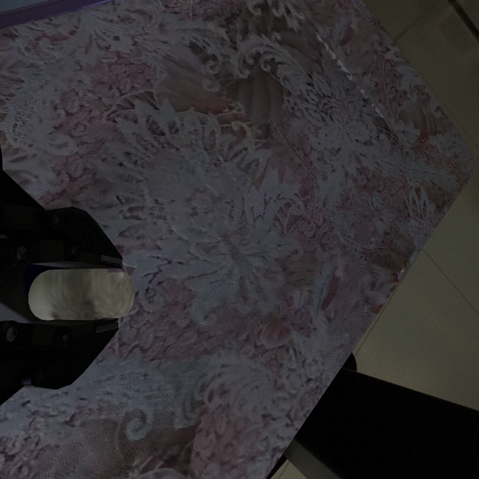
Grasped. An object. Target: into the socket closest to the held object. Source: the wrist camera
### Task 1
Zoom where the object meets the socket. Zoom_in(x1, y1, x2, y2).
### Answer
zoom_in(0, 190, 180, 370)
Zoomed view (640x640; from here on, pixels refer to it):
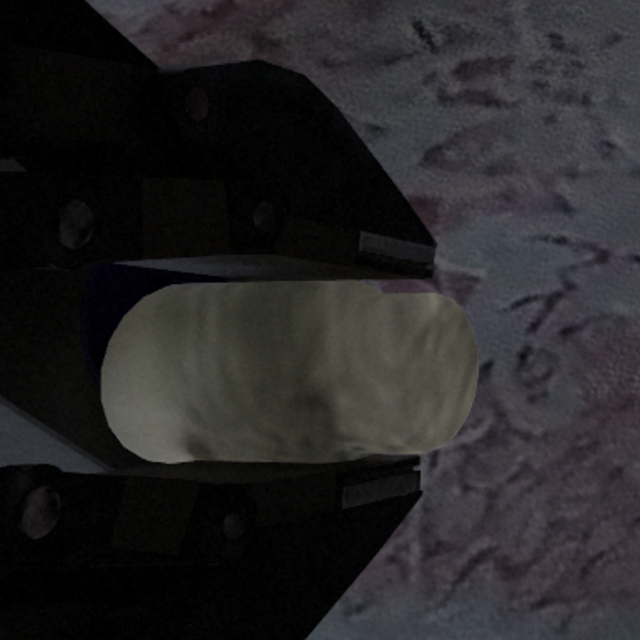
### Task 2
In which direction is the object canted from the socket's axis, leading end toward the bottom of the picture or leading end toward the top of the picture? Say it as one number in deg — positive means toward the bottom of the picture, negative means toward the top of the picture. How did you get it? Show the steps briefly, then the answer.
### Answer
Leading end at [171, 371]
30 mm back along its center line: [351, 372]
If it were straight, that would be at [366, 365]
The difference has a component of 5.3 px toward the bottom of the picture
At about 7.12 px/mm, that's 5.3 / 7.12 = 0.7 mm
Its tail end leans asin(0.7 / 30) = 1° that way, so its leading end points toward the top of the picture
Answer: -1
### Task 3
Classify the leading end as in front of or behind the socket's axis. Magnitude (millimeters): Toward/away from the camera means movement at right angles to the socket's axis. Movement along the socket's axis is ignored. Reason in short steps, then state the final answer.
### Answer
Leading end at [171, 371], socket at [164, 314]
Gap along the axis ≈ 3.9 mm
Pushed straight in, it lands at [147, 372]
Its miss has a component of 14.1 px toward the viewer
Scale that way ≈ 4.94 px/mm
Offset = 14.1 / 4.94 = 2.9 mm
Answer: in front, 2.9 mm
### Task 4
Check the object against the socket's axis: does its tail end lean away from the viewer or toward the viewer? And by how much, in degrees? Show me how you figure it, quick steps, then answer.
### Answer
If it were straight, the object would be seen about 53° from end-on
It's seen about 46° from end-on
Its tail end leans 53 - 46 = 7° toward the viewer, so its leading end points away from the viewer
Answer: toward, 7°
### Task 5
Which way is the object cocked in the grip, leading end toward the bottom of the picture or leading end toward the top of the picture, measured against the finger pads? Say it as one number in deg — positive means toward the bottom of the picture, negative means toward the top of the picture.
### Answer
0
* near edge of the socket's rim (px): [86, 314]
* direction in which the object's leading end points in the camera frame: [-0.98, 0.04, 0.21]
